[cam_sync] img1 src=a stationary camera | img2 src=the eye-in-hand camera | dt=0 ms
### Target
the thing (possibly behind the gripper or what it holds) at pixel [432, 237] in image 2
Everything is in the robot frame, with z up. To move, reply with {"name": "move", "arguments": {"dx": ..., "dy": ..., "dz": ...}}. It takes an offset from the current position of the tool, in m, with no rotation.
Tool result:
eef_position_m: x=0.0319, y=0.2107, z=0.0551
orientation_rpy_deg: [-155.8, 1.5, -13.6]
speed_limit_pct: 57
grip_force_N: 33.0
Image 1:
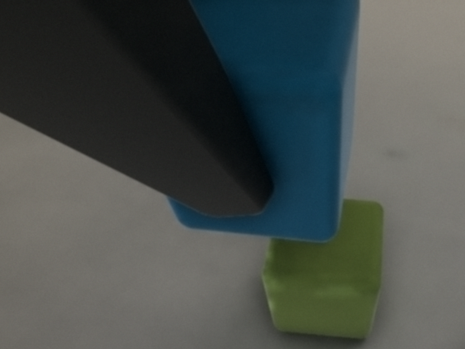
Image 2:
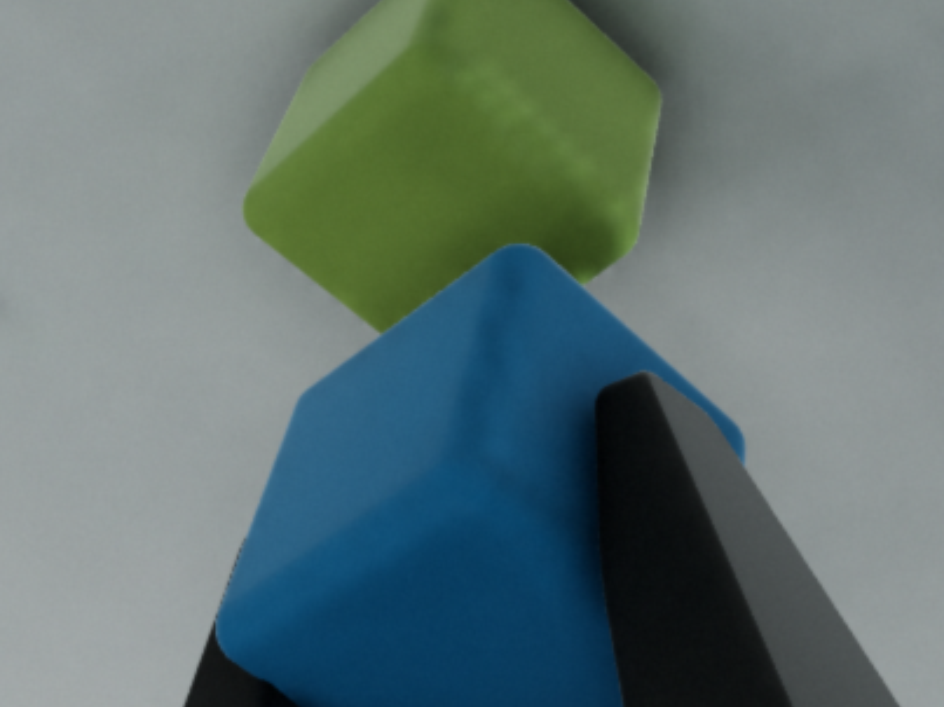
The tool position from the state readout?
x=0.0319, y=0.2107, z=0.0551

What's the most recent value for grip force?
33.0 N

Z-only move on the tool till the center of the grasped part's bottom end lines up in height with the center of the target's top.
{"name": "move", "arguments": {"dx": 0.0000, "dy": 0.0000, "dz": -0.0183}}

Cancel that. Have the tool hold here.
{"name": "move", "arguments": {"dx": 0.0000, "dy": 0.0000, "dz": 0.0000}}
